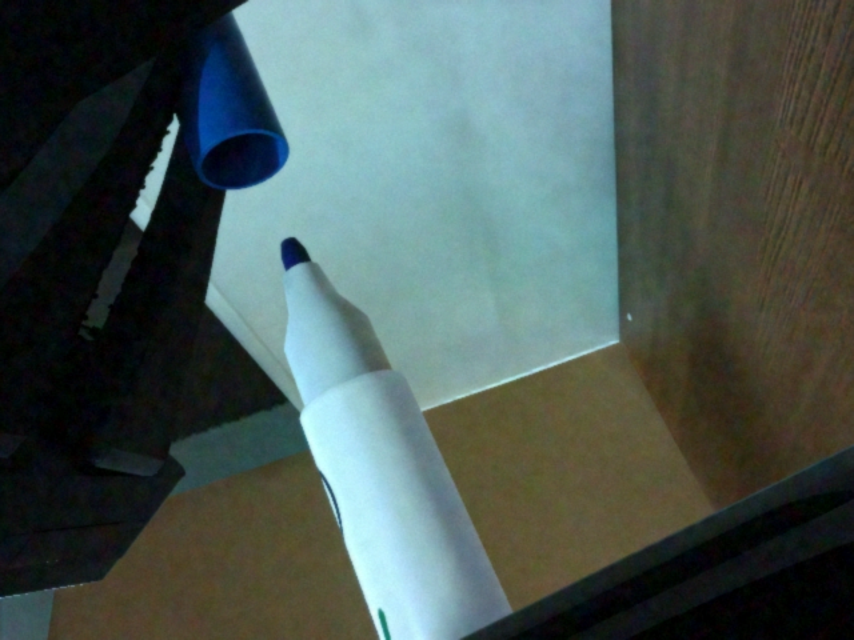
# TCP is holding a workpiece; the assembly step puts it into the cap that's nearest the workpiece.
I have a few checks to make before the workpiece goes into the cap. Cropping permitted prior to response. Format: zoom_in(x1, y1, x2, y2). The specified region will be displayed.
zoom_in(0, 40, 440, 480)
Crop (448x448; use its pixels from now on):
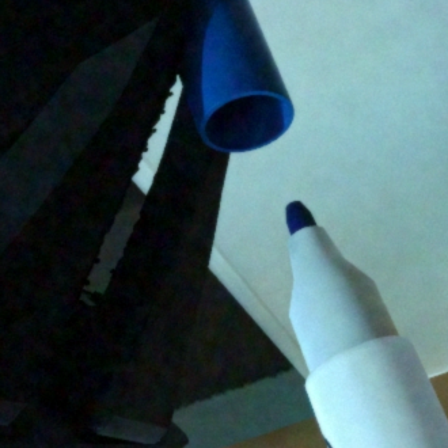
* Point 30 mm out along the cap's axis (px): [310, 288]
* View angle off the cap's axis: 55°
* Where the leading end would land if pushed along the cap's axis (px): [257, 112]
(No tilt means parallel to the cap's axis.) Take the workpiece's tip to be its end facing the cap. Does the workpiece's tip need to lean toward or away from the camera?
It needs to lean toward the camera.
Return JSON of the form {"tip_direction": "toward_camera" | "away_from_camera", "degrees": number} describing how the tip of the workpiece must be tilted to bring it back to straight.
{"tip_direction": "toward_camera", "degrees": 4}
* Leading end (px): [292, 202]
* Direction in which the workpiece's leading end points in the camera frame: [-0.40, -0.84, 0.38]
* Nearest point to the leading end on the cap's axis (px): [282, 212]
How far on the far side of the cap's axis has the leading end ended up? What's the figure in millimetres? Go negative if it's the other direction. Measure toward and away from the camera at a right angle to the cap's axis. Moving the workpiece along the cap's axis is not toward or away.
-2
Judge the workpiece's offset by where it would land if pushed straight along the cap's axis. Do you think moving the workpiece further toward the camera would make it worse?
Yes
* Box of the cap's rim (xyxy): [204, 94, 289, 149]
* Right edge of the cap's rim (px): [288, 109]
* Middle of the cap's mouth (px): [248, 123]
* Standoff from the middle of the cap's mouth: 17 mm
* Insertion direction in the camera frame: [-0.39, -0.87, 0.31]
